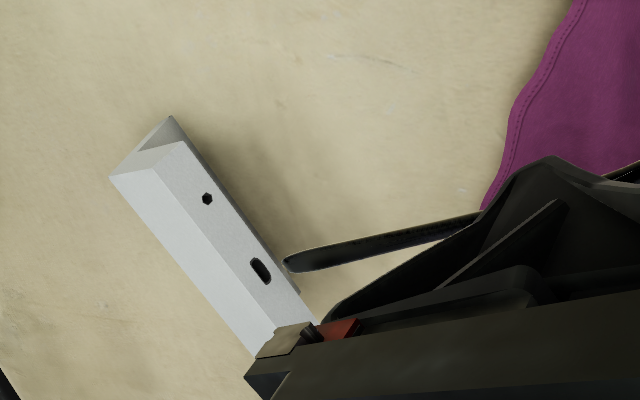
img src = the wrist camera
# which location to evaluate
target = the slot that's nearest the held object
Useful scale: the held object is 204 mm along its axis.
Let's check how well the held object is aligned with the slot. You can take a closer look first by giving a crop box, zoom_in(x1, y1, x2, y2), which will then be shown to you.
zoom_in(230, 190, 350, 310)
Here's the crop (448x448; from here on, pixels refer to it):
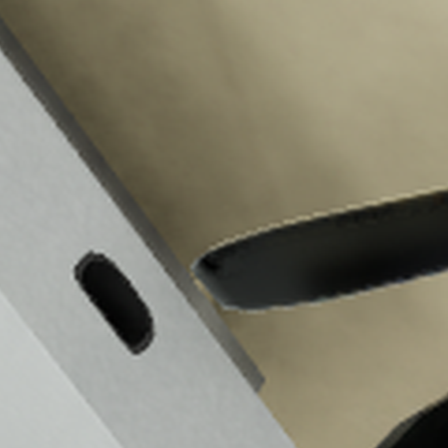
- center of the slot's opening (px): [117, 300]
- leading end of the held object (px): [203, 285]
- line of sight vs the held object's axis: 34°
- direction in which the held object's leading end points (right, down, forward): [-0.59, 0.21, 0.78]
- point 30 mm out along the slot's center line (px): [301, 310]
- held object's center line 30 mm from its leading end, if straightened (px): [395, 293]
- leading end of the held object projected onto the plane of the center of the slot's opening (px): [178, 284]

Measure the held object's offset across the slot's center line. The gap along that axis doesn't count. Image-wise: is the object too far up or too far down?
Too far up

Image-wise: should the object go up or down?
Down

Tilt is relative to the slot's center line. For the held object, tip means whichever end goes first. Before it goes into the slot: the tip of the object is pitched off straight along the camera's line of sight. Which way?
Away from the lens

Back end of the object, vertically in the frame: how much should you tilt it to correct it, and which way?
9°, down

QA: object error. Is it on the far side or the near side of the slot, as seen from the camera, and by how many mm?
Far side, 7.2 mm
